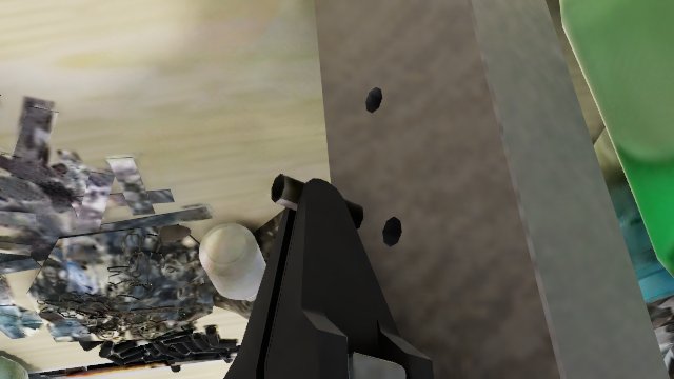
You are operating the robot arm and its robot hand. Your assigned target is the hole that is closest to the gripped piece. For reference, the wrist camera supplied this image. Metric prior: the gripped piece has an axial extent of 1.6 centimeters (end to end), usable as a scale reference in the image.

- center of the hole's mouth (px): (392, 231)

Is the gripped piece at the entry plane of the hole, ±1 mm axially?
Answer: no

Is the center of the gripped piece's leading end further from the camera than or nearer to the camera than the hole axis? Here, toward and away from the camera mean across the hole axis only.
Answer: nearer

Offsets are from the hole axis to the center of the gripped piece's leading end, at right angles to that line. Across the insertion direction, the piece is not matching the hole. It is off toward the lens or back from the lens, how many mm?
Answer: Toward the lens, 3 mm.
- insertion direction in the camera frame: [0.75, 0.31, 0.58]

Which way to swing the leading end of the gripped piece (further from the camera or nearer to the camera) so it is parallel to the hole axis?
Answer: further

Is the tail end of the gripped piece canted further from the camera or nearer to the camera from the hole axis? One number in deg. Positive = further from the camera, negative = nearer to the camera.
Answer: +5
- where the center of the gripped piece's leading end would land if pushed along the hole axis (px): (400, 235)
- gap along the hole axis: 11 mm
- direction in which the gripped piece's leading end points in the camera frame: [0.80, 0.32, 0.51]
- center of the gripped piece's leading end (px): (356, 217)
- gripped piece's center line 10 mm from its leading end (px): (309, 200)
